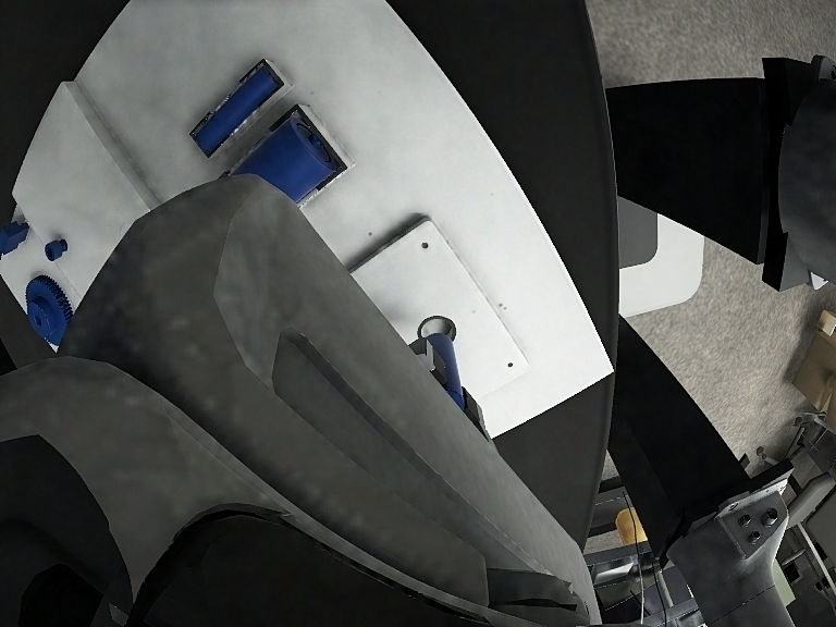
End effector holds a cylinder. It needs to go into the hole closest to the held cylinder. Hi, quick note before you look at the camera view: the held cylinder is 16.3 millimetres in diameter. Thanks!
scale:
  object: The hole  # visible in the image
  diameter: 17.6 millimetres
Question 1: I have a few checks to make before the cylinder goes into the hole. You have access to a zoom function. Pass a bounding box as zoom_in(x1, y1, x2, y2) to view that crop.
zoom_in(390, 270, 500, 380)
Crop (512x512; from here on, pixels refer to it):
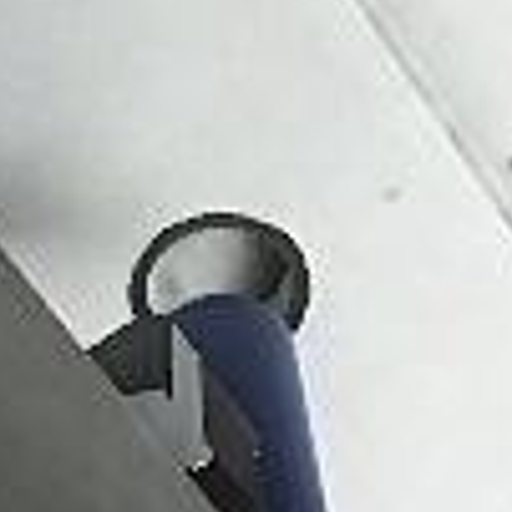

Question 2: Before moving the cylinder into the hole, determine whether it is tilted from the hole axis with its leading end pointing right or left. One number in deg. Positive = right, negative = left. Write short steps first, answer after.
Leading end at (221, 358)
10 mm back along its center line: (226, 404)
If it were straight, that would be at (225, 410)
The difference has a component of 1.6 px right
At about 9.67 px/mm, that's 1.6 / 9.67 = 0.2 mm
Its tail end leans asin(0.2 / 10) = 1° that way, so its leading end points left
So: -1

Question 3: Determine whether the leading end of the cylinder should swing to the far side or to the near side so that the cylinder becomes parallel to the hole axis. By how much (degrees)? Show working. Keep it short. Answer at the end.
If it were straight, the cylinder would be seen about 33° from end-on
It's seen about 28° from end-on
Its tail end leans 33 - 28 = 5° to the near side, so its leading end points to the far side
So: near side, 5 deg

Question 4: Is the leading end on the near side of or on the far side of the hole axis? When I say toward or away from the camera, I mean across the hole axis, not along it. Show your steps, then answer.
Leading end at (221, 358), hole at (220, 292)
Gap along the axis ≈ 21.9 mm
Pushed straight in, it lands at (213, 259)
Its miss has a component of 33.7 px to the near side
Scale that way ≈ 7.22 px/mm
Offset = 33.7 / 7.22 = 4.7 mm
So: near side

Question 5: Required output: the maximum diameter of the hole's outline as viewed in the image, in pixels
147 px

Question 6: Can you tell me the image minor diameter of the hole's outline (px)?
125 px

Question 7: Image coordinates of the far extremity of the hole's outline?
(225, 354)

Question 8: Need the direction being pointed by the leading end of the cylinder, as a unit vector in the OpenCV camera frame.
[-0.01, -0.39, 0.92]
